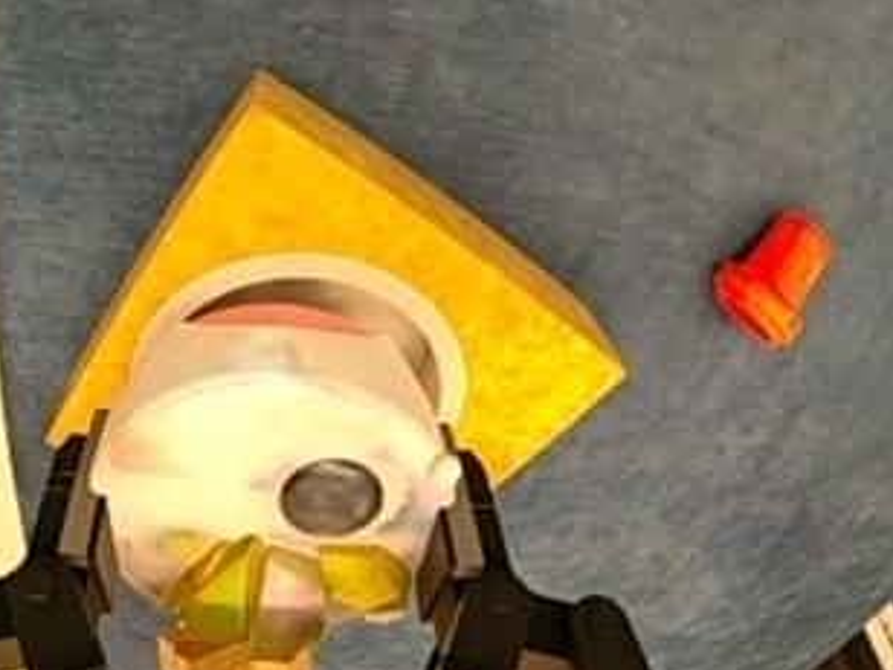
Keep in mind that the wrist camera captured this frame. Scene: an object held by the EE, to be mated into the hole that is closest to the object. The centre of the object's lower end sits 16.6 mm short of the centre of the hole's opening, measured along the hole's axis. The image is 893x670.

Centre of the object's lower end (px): (271,434)
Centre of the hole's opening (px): (297,404)
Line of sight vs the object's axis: 40 deg
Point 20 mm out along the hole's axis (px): (298,463)
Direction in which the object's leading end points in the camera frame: [-0.03, -0.55, 0.83]
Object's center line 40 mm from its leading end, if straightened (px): (266,587)
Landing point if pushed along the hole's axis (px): (273,386)

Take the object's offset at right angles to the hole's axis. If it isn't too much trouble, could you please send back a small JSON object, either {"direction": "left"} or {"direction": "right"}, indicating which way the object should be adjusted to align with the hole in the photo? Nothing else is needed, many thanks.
{"direction": "right"}

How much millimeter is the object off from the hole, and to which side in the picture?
6.0 mm to the left

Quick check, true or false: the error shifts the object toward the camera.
True

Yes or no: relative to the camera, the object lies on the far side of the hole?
No

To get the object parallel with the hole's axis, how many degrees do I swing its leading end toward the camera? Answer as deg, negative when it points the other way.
4

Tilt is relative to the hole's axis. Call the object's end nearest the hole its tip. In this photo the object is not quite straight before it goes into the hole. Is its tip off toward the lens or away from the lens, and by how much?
Away from the lens, 4°
